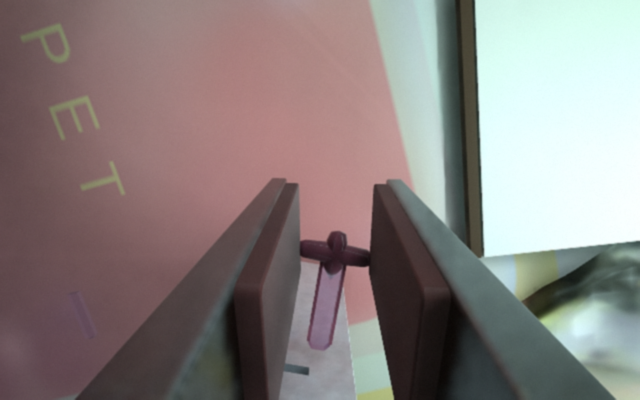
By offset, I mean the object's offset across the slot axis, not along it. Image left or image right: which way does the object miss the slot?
Image right

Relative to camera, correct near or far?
Near

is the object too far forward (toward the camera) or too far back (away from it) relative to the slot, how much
too far back, 3.8 mm
